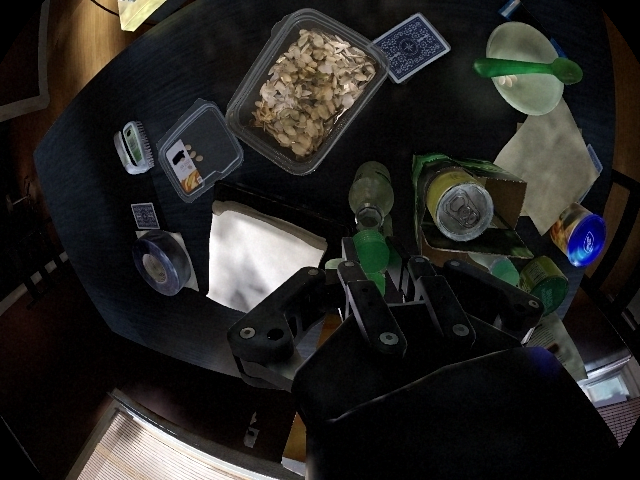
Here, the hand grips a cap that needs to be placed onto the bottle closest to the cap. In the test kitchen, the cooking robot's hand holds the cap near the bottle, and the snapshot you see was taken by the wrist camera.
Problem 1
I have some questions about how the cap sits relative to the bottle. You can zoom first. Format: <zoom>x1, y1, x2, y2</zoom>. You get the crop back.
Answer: <zoom>320, 180, 420, 280</zoom>
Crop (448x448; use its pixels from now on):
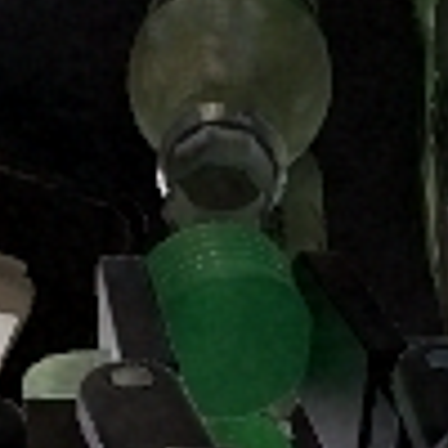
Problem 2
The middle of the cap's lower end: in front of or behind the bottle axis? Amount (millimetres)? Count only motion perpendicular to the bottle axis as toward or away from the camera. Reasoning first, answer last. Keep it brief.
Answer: Leading end at x=210, y=292, bottle at x=217, y=206
Gap along the axis ≈ 30.9 mm
Pushed straight on, it lands at x=218, y=208
Its miss has a component of 1.9 px away from the viewer
Scale that way ≈ 4.99 px/mm
Offset = 1.9 / 4.99 = 0.4 mm
Answer: 0.4 mm behind
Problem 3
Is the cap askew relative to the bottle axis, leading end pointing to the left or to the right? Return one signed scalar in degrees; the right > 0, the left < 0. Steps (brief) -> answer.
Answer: Leading end at x=210, y=292
10 mm back along its center line: x=221, y=324
If it were straight, that would be at x=206, y=325
The difference has a component of 15.0 px to the right
At about 6.65 px/mm, that's 15.0 / 6.65 = 2.3 mm
Its rear end leans asin(2.3 / 10) = 13° that way, so its leading end points to the left
Answer: -13
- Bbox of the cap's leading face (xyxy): [130, 218, 288, 360]
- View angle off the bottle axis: 25 degrees
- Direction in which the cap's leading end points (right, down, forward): [-0.01, -0.46, 0.89]
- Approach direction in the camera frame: [0.21, -0.47, 0.86]
